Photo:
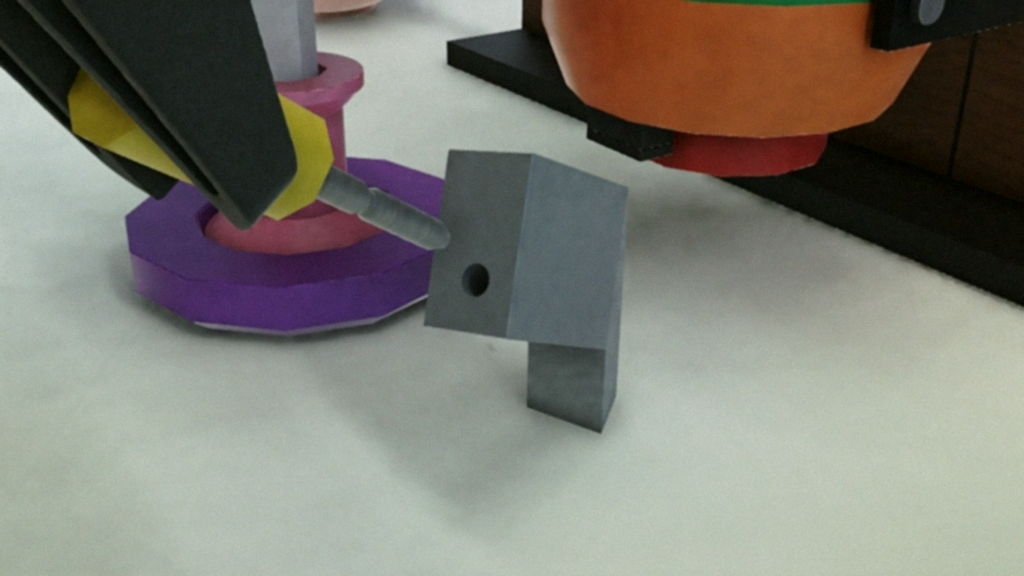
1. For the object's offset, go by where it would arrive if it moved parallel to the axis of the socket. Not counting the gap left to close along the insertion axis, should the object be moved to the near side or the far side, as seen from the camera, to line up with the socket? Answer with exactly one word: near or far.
far
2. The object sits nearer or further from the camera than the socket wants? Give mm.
Nearer, 3.6 mm.
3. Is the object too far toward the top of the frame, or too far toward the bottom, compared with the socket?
Too far toward the top
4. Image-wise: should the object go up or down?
Down
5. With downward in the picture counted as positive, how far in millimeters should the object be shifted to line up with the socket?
+6.6 mm
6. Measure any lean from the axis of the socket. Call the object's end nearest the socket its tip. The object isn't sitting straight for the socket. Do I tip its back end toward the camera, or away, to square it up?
Away
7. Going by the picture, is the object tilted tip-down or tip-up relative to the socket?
tip-down
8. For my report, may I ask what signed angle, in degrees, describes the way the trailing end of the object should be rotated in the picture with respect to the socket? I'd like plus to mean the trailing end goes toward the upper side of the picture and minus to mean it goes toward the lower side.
-8°
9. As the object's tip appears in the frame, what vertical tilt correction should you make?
Tip tilted up
